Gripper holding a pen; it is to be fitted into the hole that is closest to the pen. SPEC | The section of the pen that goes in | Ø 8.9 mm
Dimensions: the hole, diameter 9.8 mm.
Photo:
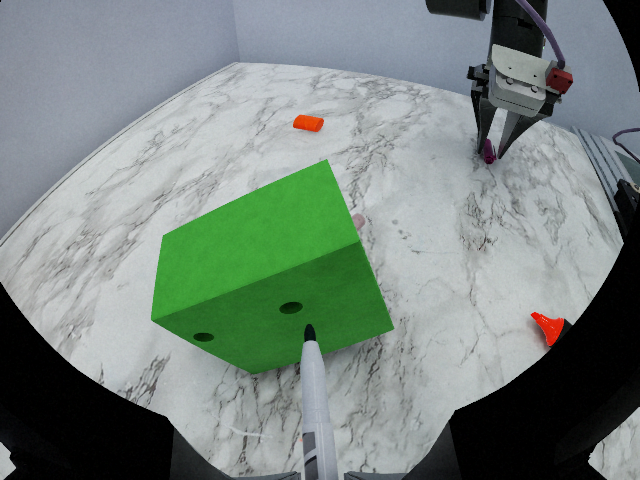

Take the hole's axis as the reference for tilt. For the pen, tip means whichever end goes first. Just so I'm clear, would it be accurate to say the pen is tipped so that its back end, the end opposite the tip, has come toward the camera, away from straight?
Yes

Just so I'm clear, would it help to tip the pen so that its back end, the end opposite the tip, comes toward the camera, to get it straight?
No

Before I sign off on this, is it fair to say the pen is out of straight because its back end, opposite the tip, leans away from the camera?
No

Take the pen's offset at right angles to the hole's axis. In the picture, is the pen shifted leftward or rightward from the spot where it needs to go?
It's shifted rightward.

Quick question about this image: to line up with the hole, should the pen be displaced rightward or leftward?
It should be displaced leftward.

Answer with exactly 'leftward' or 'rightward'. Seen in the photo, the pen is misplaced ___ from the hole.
rightward

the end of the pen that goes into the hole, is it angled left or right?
right

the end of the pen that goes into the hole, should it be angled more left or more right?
left

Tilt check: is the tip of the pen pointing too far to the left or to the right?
right

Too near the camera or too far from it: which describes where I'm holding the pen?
Too near the camera.

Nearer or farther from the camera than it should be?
nearer
